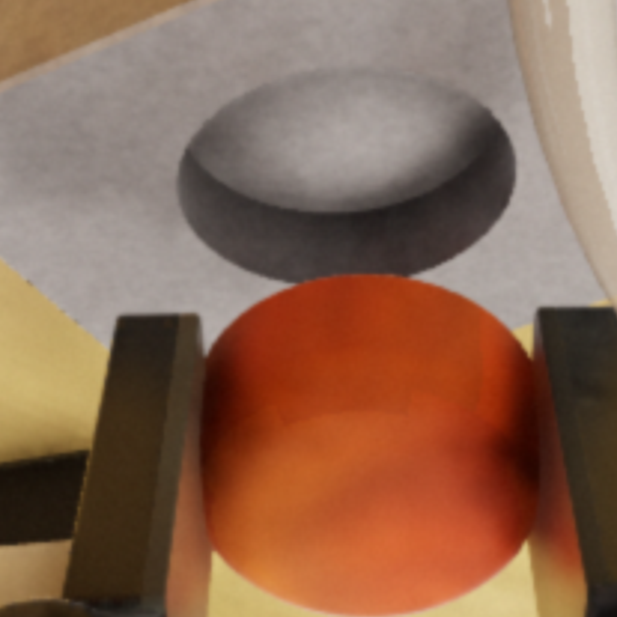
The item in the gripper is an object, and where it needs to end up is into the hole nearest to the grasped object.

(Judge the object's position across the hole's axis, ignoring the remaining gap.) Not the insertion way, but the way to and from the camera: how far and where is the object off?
2 mm too far from the camera
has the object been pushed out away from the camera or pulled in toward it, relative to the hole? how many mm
pushed out away from the camera, 2 mm
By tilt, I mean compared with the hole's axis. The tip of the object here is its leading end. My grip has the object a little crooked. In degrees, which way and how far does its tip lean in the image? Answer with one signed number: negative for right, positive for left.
-4°
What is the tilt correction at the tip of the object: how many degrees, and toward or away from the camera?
14° toward the camera
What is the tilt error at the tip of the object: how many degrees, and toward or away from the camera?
14° away from the camera
